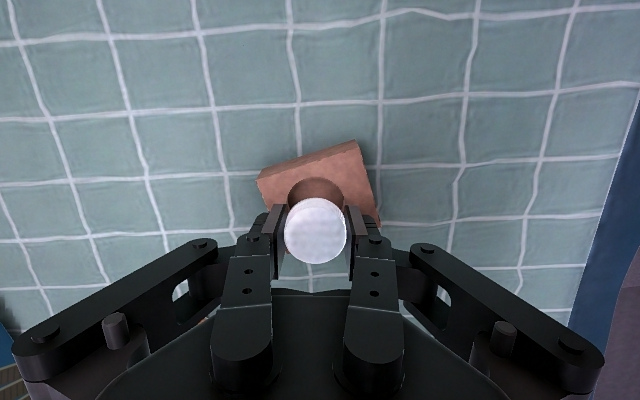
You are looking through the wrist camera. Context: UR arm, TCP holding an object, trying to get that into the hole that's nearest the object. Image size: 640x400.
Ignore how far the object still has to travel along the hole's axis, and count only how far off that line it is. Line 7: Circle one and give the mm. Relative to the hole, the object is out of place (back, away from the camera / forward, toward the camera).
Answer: Back, away from the camera, 4.5 mm
